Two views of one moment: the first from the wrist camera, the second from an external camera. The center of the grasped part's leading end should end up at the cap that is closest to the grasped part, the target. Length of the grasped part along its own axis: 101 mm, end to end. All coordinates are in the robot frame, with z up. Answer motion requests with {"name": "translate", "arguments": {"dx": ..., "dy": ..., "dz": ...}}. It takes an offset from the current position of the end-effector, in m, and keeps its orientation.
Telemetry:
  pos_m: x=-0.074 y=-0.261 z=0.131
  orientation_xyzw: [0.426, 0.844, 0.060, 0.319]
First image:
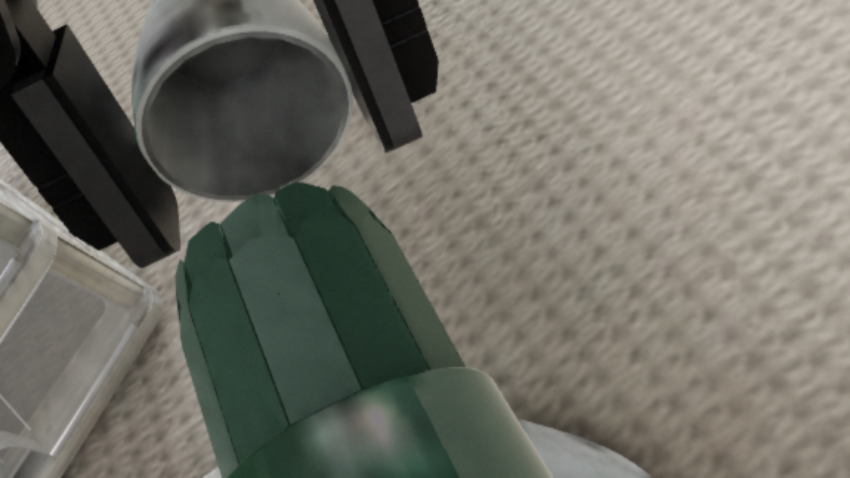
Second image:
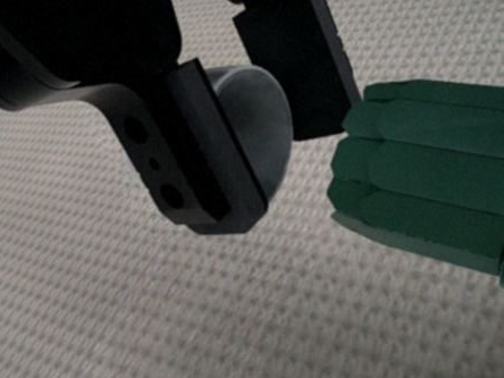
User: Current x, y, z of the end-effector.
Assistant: x=-0.074 y=-0.261 z=0.131
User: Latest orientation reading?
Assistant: [0.426, 0.844, 0.060, 0.319]
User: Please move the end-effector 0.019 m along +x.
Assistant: {"name": "translate", "arguments": {"dx": 0.019, "dy": 0.000, "dz": 0.000}}
